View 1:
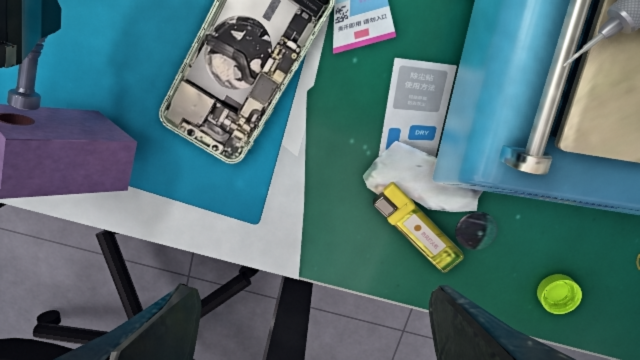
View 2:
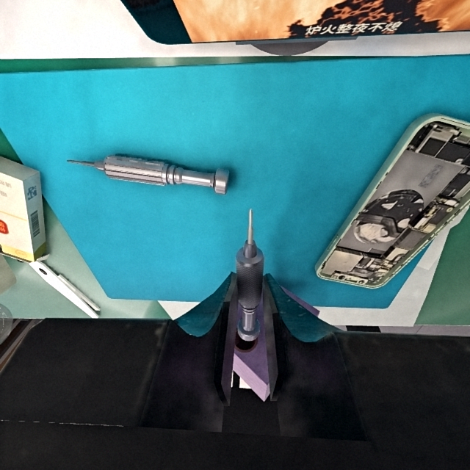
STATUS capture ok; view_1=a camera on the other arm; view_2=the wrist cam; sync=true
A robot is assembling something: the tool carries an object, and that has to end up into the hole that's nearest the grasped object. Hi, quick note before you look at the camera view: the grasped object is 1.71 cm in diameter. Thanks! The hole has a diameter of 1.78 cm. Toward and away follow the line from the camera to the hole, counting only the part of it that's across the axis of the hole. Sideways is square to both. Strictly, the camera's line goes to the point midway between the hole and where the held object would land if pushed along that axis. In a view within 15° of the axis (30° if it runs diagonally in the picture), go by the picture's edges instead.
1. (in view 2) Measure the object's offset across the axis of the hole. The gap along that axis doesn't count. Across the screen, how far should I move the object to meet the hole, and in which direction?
3.3 mm to the left
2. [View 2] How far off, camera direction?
2.0 mm too far from the camera.
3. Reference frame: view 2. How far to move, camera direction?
2.0 mm toward the camera.
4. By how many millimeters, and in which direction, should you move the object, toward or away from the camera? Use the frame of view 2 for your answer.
2.0 mm toward the camera
